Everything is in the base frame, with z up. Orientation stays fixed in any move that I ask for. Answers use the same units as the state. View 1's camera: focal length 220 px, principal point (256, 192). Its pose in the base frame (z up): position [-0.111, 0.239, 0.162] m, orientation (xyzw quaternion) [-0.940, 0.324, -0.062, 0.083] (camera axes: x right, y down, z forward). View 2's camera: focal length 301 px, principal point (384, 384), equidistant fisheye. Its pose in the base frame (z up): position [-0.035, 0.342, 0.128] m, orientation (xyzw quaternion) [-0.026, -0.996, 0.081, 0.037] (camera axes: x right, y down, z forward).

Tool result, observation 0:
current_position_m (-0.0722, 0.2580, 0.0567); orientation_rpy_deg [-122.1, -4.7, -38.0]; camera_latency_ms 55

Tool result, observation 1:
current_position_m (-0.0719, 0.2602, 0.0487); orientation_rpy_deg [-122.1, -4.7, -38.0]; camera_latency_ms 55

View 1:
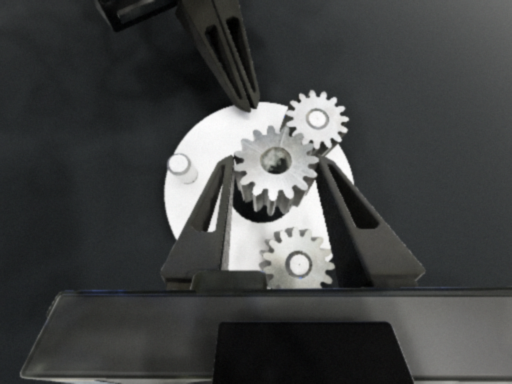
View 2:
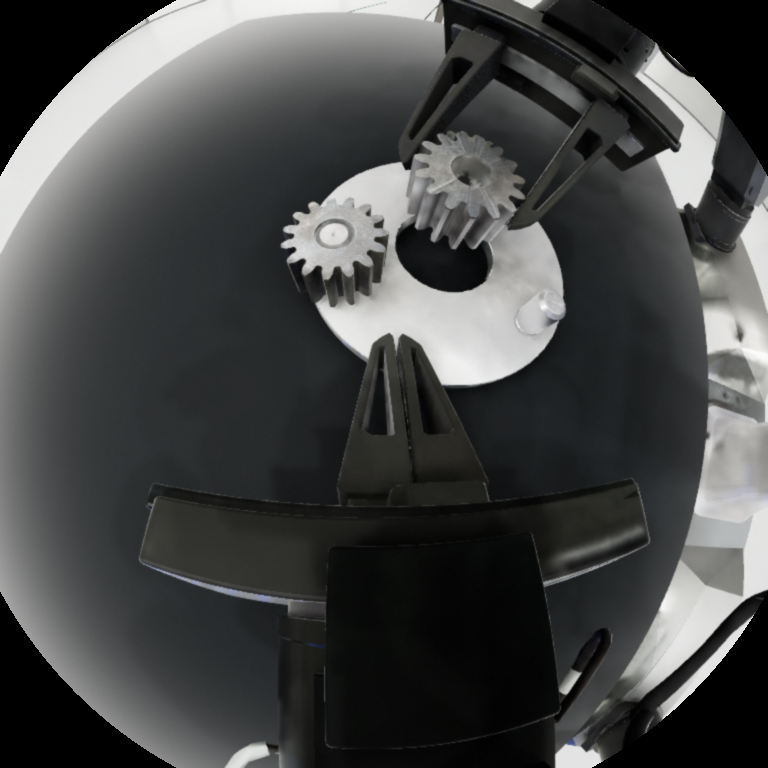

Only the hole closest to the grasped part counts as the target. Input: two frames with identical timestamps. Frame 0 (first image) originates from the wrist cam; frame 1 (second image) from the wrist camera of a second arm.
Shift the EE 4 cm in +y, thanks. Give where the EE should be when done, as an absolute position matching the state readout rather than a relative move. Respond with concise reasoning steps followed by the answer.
Now at (-0.0719, 0.2602, 0.0487)
Move by (0.0000, 0.0400, 0.0000)
x: -0.0719 + 0.0000 = -0.0719
y: 0.2602 + 0.0400 = 0.3002
z: 0.0487 + 0.0000 = 0.0487
Answer: (-0.0719, 0.3002, 0.0487)
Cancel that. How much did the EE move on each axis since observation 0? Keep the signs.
(0.0003, 0.0022, -0.0080)
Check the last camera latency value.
55 ms
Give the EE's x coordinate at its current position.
-0.0719
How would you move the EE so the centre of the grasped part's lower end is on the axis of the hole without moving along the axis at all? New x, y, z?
(-0.0739, 0.2644, 0.0487)
